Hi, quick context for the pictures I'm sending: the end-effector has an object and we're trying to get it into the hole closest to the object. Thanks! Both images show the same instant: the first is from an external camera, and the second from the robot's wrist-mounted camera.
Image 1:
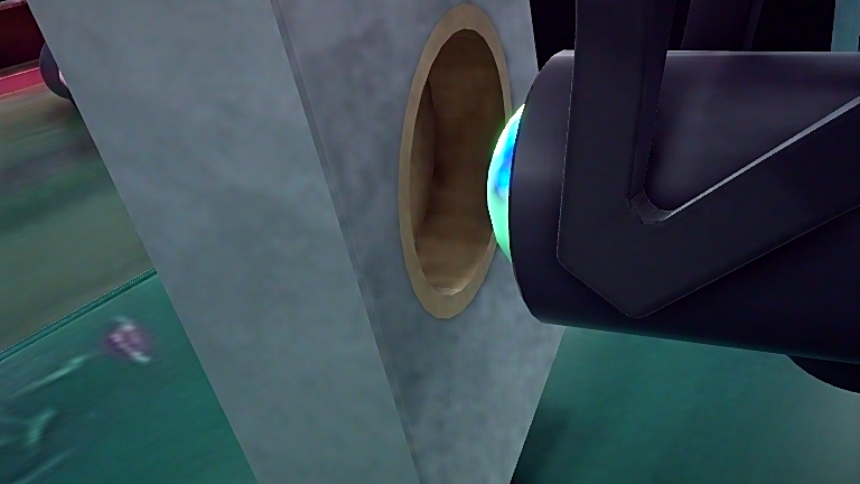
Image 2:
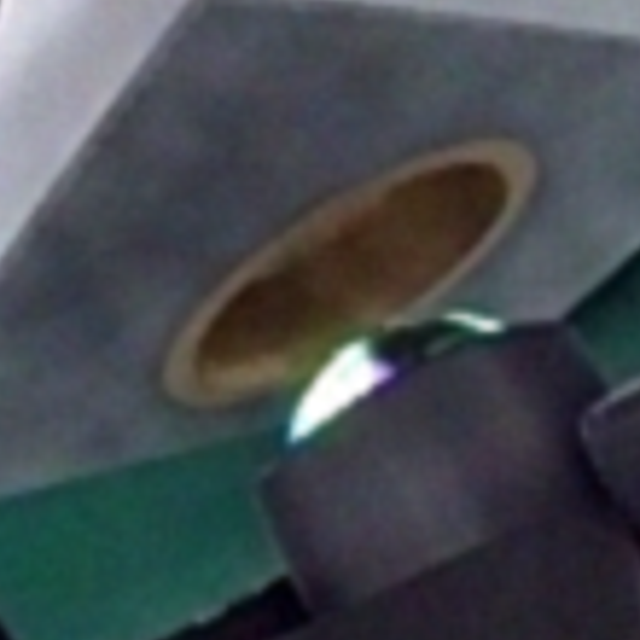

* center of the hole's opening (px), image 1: (462, 163)
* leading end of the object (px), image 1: (498, 183)
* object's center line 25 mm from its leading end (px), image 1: (646, 194)
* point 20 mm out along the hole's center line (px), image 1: (577, 172)
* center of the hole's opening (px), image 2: (354, 281)
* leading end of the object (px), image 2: (374, 343)
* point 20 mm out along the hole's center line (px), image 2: (442, 415)
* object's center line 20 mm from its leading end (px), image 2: (451, 485)
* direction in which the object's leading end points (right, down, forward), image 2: [-0.44, -0.85, 0.28]
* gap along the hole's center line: 7 mm
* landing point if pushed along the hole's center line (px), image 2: (343, 296)
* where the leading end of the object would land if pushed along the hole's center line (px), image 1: (457, 180)
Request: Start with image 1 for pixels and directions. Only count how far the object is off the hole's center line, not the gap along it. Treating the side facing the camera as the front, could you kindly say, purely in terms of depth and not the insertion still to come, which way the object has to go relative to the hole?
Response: Toward the back
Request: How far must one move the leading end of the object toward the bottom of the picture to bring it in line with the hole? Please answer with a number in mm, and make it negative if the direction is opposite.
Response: -3
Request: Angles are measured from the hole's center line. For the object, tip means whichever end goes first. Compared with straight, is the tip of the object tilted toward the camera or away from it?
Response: The tip is tilted 4° away from the camera.
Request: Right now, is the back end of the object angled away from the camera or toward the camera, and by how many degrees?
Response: Toward the camera, 4 degrees
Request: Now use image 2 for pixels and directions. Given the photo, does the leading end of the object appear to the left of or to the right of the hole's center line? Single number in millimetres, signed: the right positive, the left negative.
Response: -2
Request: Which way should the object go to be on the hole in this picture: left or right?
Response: right
